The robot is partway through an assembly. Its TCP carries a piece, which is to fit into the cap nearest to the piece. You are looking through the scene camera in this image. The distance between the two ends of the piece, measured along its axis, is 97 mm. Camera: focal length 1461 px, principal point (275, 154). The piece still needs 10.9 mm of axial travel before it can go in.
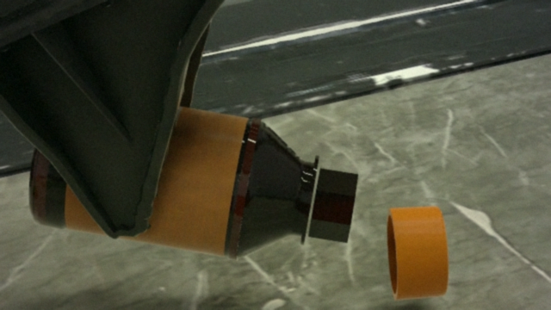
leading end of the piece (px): (353, 207)
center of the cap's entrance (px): (392, 254)
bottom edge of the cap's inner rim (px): (394, 294)
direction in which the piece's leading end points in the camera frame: [0.98, 0.17, -0.02]
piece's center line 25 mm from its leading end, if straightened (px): (272, 212)
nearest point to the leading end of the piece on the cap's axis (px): (356, 256)
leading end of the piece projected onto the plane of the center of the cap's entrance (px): (388, 205)
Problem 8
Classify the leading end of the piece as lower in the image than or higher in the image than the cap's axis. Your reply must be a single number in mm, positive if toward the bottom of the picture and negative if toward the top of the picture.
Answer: -15.1
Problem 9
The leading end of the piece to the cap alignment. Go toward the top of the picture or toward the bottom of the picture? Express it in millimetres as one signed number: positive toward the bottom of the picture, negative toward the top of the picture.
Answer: +15.1
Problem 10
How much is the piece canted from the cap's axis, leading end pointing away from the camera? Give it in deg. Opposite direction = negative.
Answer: -2
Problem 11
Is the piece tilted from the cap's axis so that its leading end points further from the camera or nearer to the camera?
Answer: nearer
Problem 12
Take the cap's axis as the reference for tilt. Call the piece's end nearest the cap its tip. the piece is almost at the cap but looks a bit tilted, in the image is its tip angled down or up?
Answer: its tip is angled down.
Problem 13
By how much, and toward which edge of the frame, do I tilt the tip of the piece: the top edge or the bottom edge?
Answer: 14° toward the top edge
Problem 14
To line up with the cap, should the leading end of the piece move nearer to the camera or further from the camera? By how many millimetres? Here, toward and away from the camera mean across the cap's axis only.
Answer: Can't tell exactly from this view: somewhere between 8.0 mm nearer and 5.0 mm further. A closer look or another angle would help.
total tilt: 14 degrees
